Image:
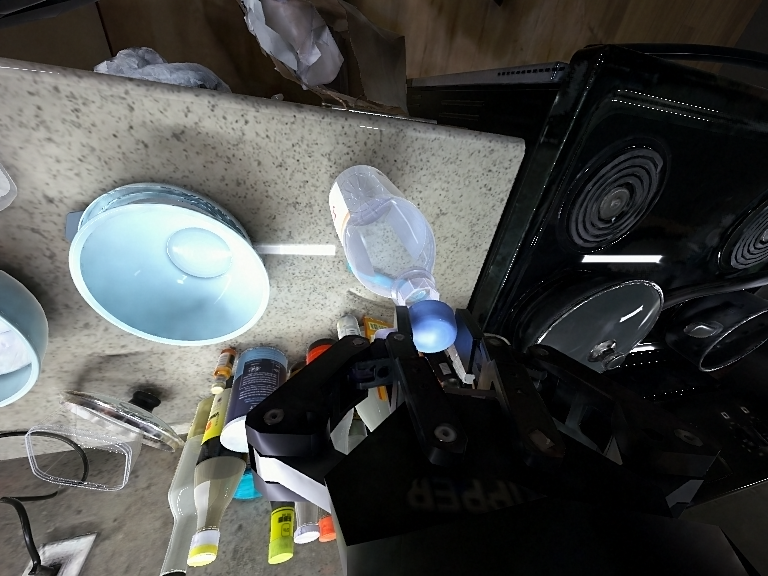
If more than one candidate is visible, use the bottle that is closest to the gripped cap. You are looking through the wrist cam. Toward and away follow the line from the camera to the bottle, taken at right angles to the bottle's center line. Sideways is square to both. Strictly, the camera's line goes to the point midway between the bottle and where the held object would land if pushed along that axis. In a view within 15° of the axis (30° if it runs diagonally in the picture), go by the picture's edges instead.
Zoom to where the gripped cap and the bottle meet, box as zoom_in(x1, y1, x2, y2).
zoom_in(380, 260, 480, 360)
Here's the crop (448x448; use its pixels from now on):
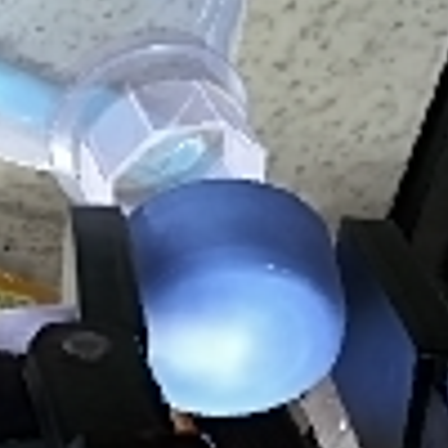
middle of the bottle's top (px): [184, 193]
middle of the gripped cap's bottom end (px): [217, 264]
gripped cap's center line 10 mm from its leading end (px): [225, 315]
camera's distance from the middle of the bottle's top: 18.6 cm
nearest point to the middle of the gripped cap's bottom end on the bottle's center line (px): [215, 248]
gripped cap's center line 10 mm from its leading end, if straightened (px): [244, 312]

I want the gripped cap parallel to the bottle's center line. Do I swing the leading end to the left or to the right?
left

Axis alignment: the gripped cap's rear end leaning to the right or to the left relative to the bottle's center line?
left
